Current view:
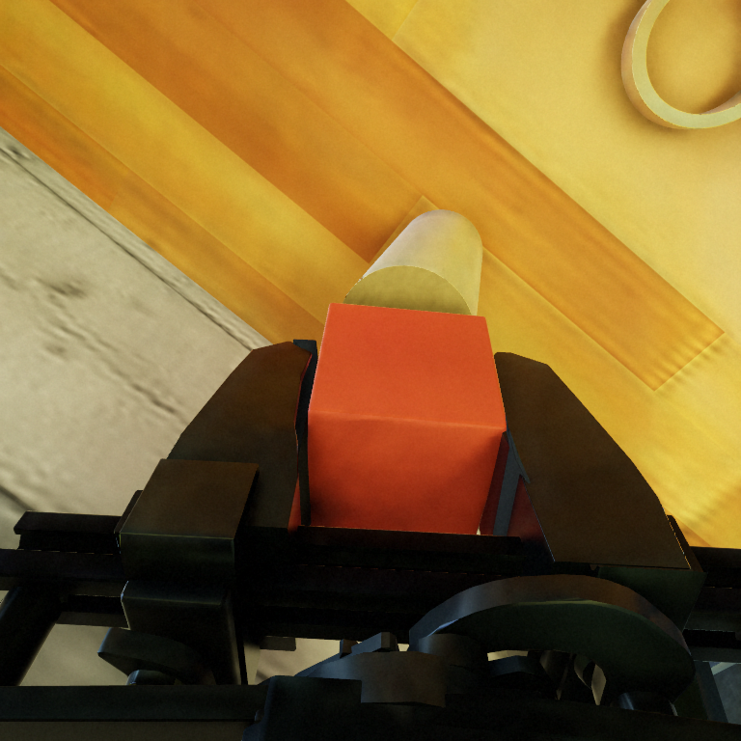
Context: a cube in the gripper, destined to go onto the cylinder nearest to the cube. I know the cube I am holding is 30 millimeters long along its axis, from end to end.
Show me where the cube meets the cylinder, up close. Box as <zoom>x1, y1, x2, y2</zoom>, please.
<zoom>210, 170, 590, 550</zoom>
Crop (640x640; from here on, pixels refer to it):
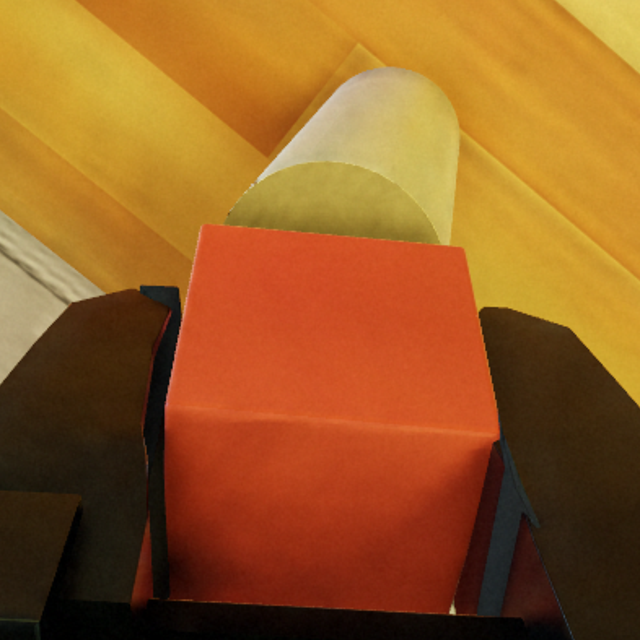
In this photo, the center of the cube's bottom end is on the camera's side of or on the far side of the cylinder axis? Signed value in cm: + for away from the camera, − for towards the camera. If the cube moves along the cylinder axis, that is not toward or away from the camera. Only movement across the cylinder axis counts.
0.46
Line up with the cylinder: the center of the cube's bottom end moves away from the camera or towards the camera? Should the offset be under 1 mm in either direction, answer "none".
towards
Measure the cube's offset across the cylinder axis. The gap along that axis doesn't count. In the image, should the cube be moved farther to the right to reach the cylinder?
No
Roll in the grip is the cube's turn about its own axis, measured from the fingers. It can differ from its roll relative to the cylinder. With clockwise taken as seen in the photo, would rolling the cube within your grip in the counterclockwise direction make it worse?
No
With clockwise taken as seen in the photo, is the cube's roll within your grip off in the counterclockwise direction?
No
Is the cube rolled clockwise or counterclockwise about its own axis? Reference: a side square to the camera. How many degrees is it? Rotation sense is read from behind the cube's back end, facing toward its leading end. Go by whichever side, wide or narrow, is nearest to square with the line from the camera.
clockwise, 6°
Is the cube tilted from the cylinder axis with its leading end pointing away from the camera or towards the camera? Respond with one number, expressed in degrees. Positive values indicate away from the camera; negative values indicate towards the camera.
-11
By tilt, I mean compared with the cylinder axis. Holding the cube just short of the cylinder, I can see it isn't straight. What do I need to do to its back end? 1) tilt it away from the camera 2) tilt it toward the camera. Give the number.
2
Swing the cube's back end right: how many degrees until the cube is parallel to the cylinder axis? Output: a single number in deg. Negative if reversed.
-13
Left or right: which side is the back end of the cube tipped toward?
Right
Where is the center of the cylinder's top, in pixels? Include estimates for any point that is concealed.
(327, 276)
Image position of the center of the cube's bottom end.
(319, 338)
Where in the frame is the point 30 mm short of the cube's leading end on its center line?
(317, 529)
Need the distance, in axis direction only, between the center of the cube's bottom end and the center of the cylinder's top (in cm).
0.80 cm
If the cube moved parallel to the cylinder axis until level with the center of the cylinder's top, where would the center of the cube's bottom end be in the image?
(328, 314)
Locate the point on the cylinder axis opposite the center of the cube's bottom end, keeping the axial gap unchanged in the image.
(317, 298)
